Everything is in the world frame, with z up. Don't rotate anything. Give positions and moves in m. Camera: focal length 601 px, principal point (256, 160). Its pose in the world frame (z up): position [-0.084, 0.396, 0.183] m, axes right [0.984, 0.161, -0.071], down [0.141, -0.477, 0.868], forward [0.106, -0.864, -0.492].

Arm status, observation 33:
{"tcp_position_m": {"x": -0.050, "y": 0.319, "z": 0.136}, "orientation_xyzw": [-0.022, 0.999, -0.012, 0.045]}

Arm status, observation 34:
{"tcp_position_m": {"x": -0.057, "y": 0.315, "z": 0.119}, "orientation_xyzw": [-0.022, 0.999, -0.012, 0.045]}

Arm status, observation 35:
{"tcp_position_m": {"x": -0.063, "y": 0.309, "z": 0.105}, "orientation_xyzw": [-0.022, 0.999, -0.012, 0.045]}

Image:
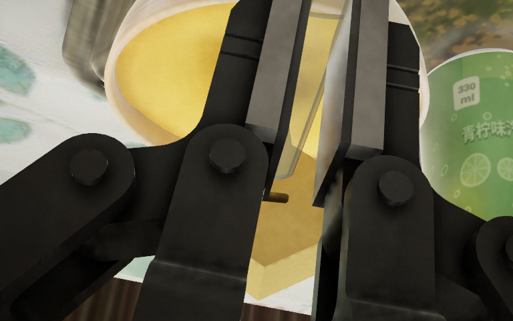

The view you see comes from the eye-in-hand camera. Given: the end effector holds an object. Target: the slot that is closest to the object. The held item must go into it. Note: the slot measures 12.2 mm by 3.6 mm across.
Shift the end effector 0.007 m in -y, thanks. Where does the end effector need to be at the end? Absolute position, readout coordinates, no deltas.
{"x": -0.063, "y": 0.302, "z": 0.105}

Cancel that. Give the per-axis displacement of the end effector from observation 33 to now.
{"x": -0.013, "y": -0.010, "z": -0.031}

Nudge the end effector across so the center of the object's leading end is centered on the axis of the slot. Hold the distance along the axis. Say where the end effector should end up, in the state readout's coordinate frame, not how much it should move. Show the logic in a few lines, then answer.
Now at {"x": -0.063, "y": 0.309, "z": 0.105}
Move by {"x": 0.000, "y": 0.000, "z": -0.002}
x: -0.063 + 0.000 = -0.063
y: 0.309 + 0.000 = 0.309
z: 0.105 - 0.002 = 0.103
Answer: {"x": -0.063, "y": 0.309, "z": 0.103}
